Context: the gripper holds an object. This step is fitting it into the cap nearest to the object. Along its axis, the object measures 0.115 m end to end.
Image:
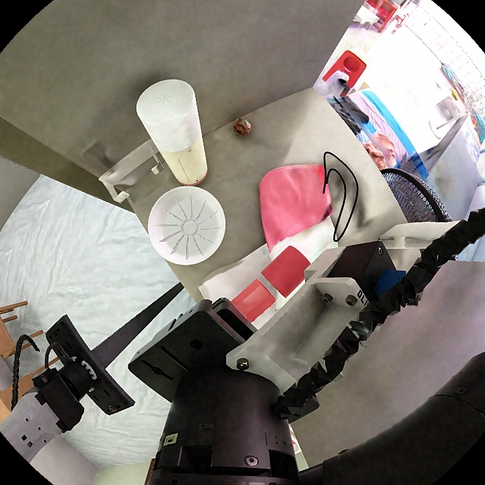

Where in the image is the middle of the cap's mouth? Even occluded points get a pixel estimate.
x=272, y=285

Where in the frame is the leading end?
x=267, y=290

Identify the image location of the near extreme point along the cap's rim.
x=273, y=285

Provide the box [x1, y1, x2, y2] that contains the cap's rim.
[261, 272, 284, 297]

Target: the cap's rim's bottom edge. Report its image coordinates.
x=284, y=297

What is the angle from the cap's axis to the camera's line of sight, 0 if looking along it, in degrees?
89°

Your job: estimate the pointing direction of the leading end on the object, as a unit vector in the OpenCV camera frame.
[0.74, -0.67, 0.02]

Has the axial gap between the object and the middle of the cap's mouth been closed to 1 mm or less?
no

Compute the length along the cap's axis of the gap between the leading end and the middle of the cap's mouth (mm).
6.7 mm

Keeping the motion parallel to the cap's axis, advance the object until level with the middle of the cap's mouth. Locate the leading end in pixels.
x=272, y=284

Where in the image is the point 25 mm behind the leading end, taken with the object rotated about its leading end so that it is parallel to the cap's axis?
x=246, y=308

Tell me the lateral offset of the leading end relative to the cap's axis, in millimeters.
5.7 mm
